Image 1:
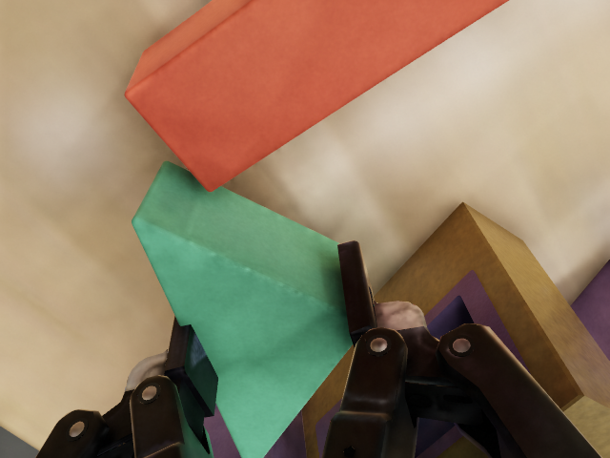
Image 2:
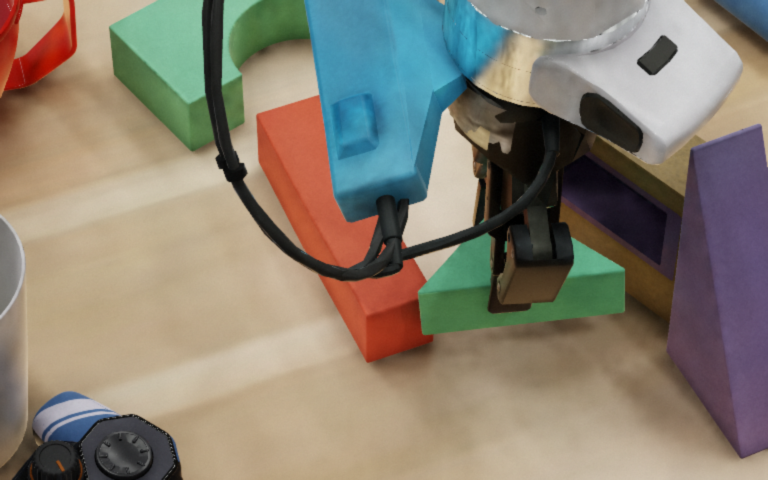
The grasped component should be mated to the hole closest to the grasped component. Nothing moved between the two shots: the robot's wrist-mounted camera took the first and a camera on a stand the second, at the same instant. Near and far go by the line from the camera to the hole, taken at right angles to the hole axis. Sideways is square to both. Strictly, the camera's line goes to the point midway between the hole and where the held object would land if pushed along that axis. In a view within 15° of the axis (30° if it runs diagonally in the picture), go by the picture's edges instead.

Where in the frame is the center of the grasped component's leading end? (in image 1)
[306, 363]

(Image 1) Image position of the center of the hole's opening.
[402, 405]

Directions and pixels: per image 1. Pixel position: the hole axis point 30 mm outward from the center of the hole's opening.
[333, 376]

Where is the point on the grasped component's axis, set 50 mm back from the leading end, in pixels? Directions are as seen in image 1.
[168, 304]

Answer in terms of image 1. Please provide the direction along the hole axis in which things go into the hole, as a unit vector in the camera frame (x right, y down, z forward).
[0.81, 0.44, 0.39]

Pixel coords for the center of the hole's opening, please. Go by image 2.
[605, 198]

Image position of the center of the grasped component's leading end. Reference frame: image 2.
[564, 253]

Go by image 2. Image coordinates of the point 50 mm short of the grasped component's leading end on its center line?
[504, 322]

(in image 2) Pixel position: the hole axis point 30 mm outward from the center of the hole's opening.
[565, 230]

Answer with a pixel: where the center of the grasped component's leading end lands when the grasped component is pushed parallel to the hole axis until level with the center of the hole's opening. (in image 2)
[613, 214]

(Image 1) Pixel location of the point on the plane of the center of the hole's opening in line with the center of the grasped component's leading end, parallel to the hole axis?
[387, 398]

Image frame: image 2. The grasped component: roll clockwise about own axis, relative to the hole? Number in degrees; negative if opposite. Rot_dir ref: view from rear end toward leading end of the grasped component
0

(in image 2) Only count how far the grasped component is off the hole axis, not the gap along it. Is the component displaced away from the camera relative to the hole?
Yes

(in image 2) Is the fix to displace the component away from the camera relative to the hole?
No

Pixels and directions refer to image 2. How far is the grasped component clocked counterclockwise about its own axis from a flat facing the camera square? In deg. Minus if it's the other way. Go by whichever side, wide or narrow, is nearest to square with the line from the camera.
23

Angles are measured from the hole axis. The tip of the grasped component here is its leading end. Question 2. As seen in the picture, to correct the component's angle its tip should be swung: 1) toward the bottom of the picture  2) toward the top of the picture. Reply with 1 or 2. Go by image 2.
1

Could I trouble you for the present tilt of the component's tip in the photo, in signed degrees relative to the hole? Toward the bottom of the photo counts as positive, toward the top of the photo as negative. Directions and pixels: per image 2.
-9°

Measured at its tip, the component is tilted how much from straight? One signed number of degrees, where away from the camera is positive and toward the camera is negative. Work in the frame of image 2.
-4°

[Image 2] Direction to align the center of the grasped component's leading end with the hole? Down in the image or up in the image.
Up

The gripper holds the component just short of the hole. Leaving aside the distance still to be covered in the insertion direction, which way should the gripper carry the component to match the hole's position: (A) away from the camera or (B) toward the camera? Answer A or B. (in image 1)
B

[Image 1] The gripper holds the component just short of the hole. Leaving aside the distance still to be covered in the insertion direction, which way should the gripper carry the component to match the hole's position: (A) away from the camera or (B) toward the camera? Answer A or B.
B
